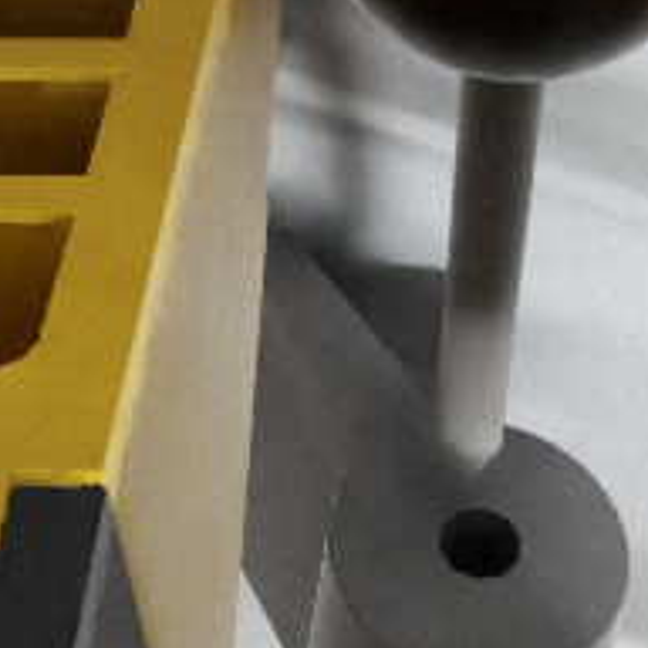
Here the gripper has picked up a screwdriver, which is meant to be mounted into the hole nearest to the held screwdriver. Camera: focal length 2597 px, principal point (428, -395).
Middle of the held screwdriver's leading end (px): (465, 461)
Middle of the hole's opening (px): (480, 543)
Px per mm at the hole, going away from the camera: 9.3
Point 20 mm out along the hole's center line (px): (512, 401)
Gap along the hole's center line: 2.9 mm
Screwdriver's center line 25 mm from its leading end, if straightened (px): (503, 279)
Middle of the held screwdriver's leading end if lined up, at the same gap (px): (484, 523)
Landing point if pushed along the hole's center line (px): (461, 480)
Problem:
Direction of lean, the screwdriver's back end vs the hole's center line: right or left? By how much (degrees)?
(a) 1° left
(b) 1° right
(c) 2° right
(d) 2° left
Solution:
d
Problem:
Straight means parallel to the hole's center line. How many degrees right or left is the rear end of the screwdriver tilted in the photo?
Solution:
2° left.
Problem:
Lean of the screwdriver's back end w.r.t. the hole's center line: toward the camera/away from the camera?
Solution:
Toward
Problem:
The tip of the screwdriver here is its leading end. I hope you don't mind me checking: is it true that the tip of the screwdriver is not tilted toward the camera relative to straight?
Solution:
Yes
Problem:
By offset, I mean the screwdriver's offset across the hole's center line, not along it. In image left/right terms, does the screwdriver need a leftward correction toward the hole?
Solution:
No
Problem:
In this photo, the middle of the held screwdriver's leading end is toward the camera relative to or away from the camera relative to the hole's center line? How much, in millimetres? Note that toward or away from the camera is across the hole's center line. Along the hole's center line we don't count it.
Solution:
Away, 6.2 mm
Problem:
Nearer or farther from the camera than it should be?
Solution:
farther
